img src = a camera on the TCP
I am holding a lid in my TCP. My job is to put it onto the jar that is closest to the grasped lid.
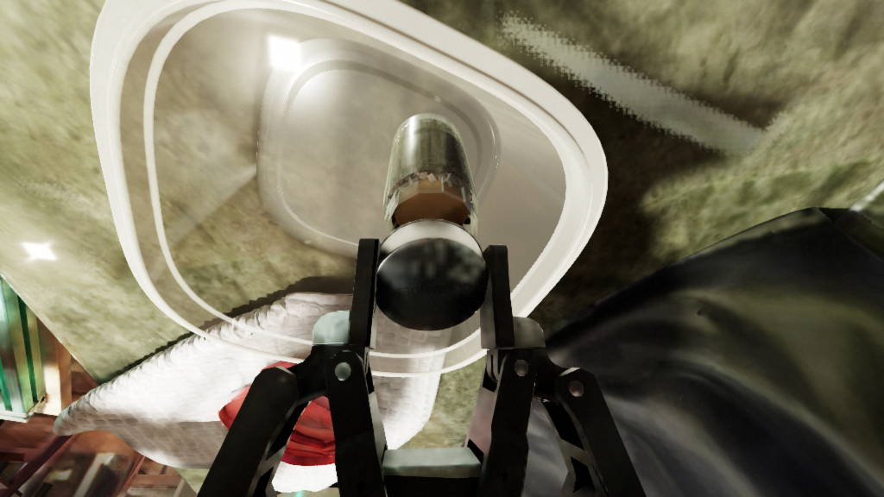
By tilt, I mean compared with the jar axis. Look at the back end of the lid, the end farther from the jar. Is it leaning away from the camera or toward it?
Toward it

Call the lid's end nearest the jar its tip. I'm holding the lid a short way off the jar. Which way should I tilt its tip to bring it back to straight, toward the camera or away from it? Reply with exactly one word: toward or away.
toward

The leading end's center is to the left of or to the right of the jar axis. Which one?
Left

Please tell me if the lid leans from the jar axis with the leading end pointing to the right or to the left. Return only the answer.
Left

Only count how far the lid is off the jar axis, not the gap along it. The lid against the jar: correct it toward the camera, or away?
toward the camera

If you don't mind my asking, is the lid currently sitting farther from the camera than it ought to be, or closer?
farther

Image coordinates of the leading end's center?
(429, 267)

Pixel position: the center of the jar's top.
(431, 230)

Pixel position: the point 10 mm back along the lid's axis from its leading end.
(430, 282)

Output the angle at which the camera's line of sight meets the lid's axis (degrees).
34

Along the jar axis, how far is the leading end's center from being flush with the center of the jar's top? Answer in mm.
7.9 mm

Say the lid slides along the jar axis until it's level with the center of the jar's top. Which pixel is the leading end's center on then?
(429, 254)

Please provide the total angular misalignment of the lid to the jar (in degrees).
9
